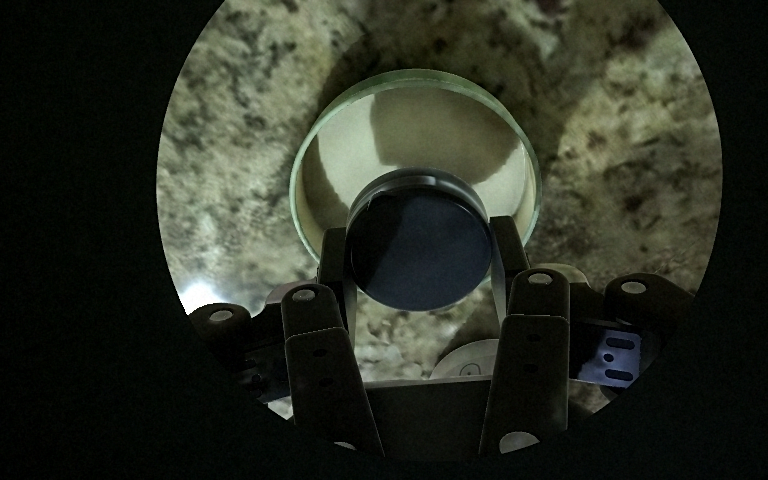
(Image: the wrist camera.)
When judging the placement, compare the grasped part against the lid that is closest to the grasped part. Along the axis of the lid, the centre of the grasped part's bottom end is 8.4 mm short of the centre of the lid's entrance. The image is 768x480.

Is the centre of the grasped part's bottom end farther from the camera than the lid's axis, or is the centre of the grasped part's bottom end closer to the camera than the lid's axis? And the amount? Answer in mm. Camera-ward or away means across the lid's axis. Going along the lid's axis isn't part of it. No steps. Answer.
4 mm farther
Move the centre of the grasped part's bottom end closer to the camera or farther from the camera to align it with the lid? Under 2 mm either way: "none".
Closer
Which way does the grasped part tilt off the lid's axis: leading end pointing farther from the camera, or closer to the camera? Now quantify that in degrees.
1 degree closer
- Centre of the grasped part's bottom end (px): [416, 228]
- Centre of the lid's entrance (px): [414, 202]
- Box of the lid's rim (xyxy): [294, 87, 536, 298]
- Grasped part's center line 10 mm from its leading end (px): [418, 248]
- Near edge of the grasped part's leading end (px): [414, 165]
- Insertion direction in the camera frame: [0.02, -0.53, 0.85]
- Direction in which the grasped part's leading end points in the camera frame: [0.01, -0.55, 0.83]
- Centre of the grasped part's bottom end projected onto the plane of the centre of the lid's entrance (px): [416, 213]
